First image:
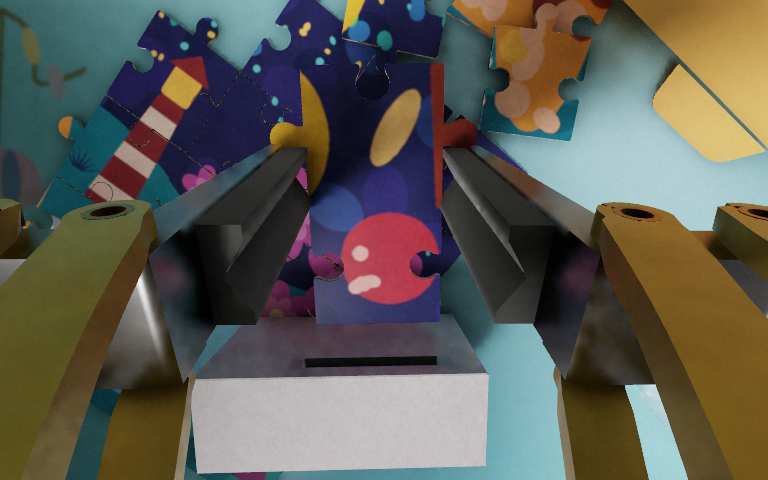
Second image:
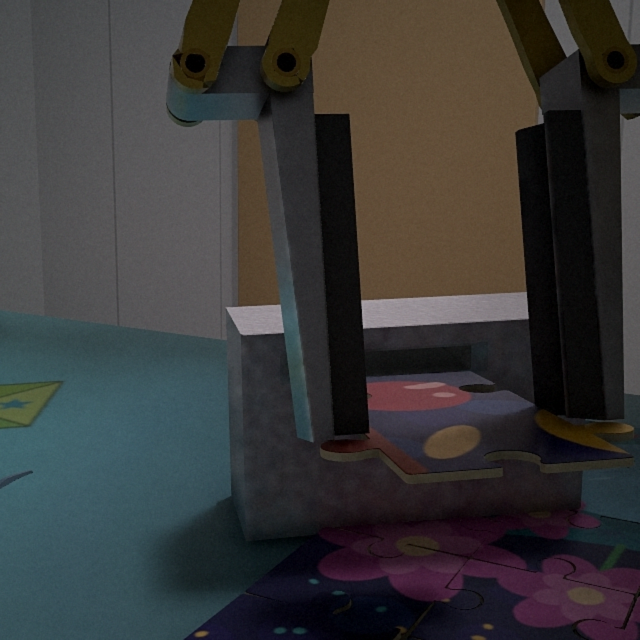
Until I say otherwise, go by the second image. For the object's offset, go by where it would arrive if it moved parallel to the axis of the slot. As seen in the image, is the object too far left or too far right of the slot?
Too far left
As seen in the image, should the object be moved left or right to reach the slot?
Right
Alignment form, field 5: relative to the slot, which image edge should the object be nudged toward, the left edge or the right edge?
Right edge
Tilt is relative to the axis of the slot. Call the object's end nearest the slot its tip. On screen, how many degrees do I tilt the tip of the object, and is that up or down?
5°, up
